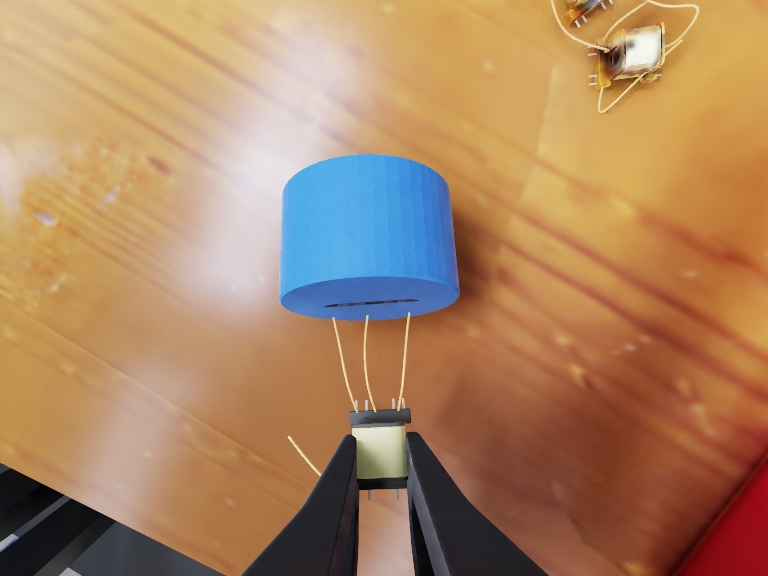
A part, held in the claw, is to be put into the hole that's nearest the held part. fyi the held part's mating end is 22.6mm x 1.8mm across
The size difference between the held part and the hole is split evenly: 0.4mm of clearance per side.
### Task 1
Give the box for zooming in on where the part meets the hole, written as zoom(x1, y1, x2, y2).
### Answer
zoom(170, 220, 510, 560)
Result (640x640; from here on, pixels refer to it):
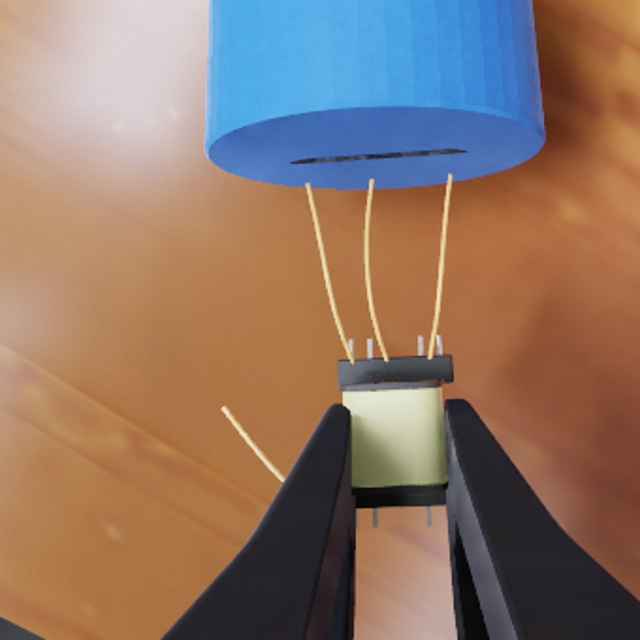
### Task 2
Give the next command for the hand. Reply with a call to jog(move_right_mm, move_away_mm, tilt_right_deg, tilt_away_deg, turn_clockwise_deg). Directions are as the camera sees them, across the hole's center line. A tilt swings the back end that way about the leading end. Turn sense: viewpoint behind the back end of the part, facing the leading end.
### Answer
jog(-0.2, 0.3, 0, 1, -2)
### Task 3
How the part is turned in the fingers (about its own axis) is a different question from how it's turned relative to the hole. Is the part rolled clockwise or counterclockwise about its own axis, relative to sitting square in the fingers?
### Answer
counterclockwise
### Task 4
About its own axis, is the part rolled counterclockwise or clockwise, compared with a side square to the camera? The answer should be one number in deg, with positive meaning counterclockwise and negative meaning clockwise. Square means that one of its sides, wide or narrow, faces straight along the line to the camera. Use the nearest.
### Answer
6
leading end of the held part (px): x=378, y=178
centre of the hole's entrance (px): x=376, y=156
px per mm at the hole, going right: 6.5
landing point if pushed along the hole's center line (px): x=377, y=155
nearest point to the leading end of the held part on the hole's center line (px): x=377, y=179
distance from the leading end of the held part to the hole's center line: 0.0004 m
